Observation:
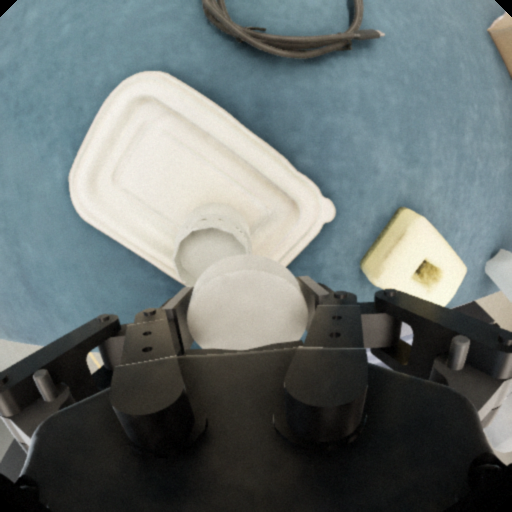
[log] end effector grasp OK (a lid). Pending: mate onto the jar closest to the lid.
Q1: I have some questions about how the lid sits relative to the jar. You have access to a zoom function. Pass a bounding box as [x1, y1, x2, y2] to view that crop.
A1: [110, 130, 370, 390]
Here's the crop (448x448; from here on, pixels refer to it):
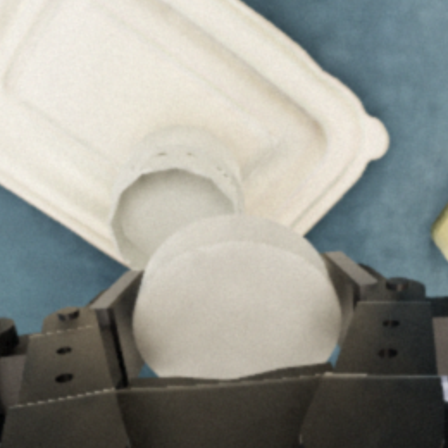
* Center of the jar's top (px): [173, 228]
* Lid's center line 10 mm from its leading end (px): [237, 321]
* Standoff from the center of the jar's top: 33 mm
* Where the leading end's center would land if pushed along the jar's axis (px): [230, 240]
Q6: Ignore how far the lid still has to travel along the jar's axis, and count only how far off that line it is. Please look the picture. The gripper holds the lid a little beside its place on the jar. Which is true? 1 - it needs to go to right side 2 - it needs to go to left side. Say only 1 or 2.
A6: 2
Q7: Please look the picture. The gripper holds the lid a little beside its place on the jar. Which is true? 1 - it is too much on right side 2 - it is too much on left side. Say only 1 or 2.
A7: 1
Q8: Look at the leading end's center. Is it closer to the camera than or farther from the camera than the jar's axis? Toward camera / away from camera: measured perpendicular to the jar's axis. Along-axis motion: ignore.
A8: Farther
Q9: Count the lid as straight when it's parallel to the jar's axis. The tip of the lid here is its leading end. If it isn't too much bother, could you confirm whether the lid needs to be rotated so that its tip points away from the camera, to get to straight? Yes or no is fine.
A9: No
